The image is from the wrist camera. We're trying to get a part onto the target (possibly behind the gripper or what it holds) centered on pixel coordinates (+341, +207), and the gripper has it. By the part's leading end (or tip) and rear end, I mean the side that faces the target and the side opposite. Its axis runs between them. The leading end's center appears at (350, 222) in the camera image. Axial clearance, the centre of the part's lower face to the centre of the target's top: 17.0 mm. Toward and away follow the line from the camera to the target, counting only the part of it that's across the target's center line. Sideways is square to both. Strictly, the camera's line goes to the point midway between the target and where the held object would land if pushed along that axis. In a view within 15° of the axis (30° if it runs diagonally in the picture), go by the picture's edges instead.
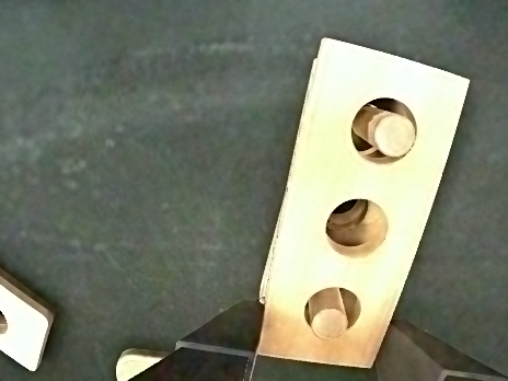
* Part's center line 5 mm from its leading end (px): (354, 231)
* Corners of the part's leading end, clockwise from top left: (321, 38), (459, 78), (367, 355), (256, 341)
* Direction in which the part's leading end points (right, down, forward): [-0.07, -0.39, 0.92]
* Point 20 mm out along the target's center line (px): (355, 235)
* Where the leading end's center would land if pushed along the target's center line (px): (339, 200)
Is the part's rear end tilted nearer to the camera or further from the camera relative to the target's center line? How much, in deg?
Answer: Further, 4°
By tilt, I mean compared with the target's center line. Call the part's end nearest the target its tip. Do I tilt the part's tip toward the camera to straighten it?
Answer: No.
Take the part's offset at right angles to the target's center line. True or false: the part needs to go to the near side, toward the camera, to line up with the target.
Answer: False
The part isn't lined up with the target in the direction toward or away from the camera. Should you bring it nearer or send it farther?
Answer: Farther
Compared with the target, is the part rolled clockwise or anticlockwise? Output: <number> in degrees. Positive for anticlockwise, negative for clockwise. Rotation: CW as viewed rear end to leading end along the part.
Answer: 0
